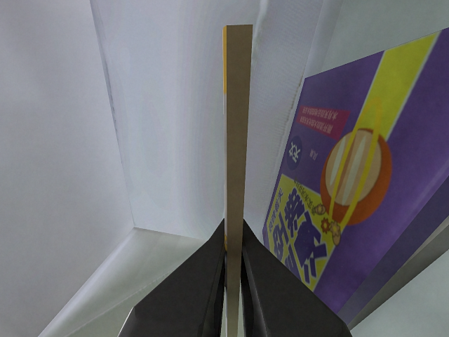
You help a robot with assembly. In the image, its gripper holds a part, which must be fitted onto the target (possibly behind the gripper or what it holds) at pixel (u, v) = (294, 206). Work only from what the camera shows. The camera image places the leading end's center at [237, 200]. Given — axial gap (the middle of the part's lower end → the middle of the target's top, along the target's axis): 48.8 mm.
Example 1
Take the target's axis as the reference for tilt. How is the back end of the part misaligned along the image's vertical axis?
Tilted down
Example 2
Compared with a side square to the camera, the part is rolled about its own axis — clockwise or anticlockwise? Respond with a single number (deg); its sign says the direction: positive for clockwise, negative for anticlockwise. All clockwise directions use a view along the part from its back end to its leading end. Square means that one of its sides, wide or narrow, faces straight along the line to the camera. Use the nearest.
+35
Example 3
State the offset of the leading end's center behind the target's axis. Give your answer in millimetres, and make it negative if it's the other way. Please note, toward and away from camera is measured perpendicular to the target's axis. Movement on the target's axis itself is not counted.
+12
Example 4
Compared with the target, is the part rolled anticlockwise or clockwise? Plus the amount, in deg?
Anticlockwise, 1°
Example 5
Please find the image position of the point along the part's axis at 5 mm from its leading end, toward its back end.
[232, 200]
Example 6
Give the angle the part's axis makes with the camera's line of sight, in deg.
88°
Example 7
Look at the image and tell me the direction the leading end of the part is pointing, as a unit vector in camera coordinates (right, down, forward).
[1.00, 0.02, -0.06]
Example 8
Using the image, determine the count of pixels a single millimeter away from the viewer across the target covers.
0.5
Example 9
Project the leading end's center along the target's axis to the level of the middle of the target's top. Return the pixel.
[288, 209]
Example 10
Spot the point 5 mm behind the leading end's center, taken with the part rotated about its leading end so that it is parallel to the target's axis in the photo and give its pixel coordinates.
[232, 200]
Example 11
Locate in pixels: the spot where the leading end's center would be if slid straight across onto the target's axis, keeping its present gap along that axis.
[238, 197]
